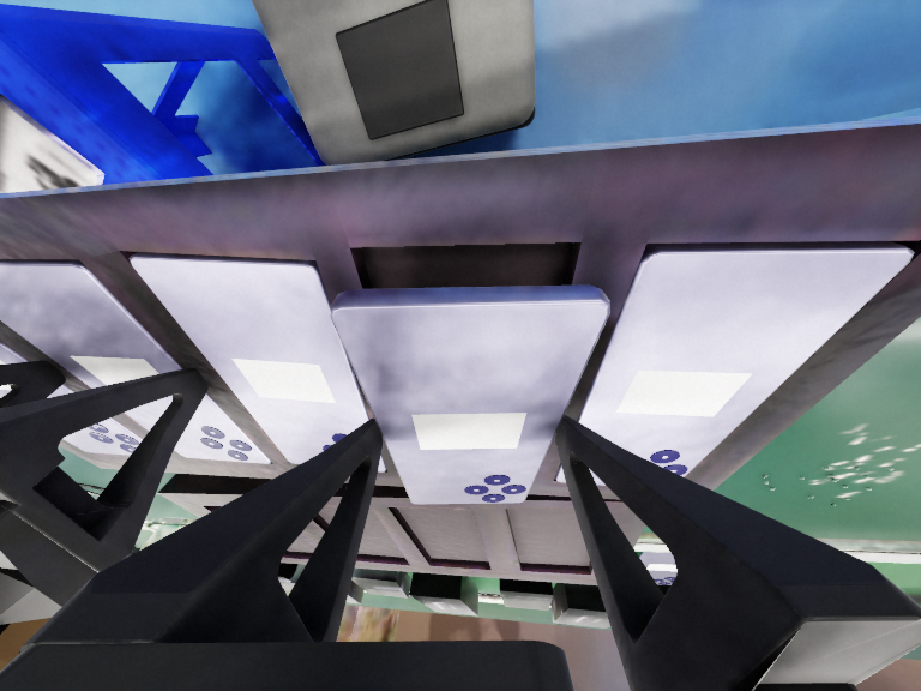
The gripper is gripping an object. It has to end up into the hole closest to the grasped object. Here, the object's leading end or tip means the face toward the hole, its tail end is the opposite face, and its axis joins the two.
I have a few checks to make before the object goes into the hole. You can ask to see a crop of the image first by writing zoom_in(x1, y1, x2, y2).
zoom_in(110, 90, 650, 630)
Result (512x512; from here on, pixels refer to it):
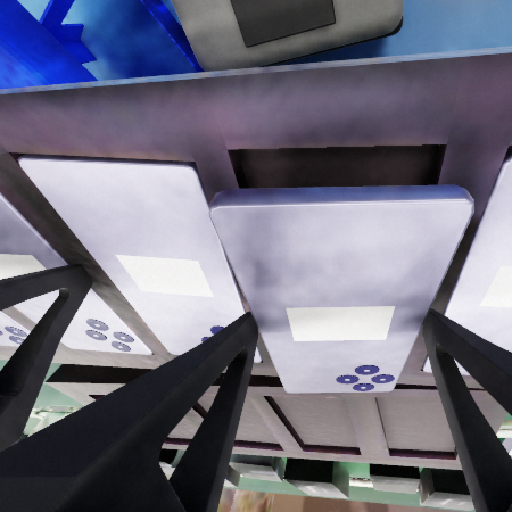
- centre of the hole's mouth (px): [340, 296]
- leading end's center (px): [339, 323]
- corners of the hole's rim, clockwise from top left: [225, 148], [448, 143], [396, 368], [293, 362]
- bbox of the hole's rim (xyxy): [225, 143, 448, 368]
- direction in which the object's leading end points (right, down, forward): [-0.01, -0.69, 0.73]
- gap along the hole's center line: 15.0 mm
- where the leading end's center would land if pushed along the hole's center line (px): [341, 299]
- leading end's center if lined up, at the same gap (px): [338, 320]
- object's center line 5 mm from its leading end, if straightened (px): [338, 332]

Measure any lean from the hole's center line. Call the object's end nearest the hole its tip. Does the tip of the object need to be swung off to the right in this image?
Yes.

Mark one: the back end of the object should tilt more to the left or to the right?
left

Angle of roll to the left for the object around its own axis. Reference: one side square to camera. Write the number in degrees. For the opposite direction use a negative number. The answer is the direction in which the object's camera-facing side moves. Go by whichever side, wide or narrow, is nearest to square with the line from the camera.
-1

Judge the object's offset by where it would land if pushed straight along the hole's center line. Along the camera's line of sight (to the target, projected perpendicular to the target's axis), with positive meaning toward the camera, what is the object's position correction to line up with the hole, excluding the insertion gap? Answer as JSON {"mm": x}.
{"mm": 3.1}

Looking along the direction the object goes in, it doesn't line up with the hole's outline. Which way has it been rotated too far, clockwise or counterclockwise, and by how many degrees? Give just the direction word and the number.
clockwise 2

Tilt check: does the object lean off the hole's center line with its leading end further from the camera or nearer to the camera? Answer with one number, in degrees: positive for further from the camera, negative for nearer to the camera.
-4

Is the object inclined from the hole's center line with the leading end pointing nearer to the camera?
yes
